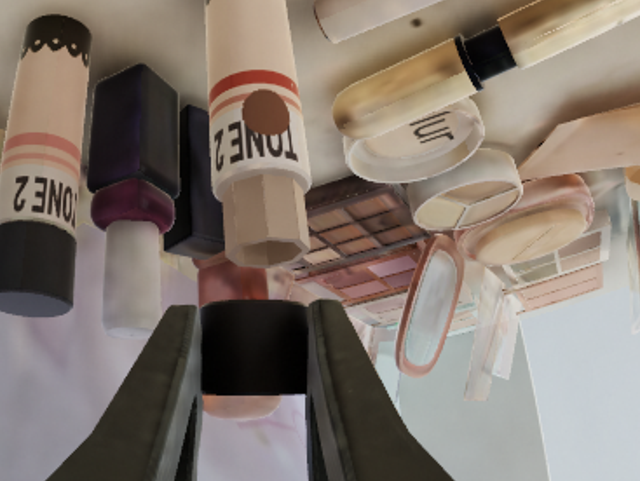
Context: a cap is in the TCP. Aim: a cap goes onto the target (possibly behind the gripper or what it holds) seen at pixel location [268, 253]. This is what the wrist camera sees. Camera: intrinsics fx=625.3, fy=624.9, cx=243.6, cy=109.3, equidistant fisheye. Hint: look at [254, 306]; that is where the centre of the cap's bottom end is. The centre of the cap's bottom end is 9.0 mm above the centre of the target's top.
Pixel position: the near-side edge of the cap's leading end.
[252, 298]
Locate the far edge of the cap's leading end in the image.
[256, 313]
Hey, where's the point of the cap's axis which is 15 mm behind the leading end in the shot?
[254, 389]
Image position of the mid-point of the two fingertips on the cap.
[253, 323]
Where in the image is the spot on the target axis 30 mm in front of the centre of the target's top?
[282, 419]
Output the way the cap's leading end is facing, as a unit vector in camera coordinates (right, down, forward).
[0.00, -0.90, 0.43]
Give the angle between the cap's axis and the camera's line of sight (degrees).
82 degrees
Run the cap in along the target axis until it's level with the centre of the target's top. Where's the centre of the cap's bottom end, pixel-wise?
[250, 260]
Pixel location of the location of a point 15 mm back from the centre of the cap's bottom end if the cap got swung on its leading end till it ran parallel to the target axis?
[260, 388]
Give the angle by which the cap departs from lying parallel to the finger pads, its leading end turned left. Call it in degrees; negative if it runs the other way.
0
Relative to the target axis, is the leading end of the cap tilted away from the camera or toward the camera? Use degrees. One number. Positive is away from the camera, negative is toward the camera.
-9
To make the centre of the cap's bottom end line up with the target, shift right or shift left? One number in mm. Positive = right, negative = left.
3.2
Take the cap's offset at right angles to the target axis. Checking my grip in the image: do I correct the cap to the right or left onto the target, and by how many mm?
Right, 3.2 mm
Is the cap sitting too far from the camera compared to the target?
Yes
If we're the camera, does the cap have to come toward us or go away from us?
toward us
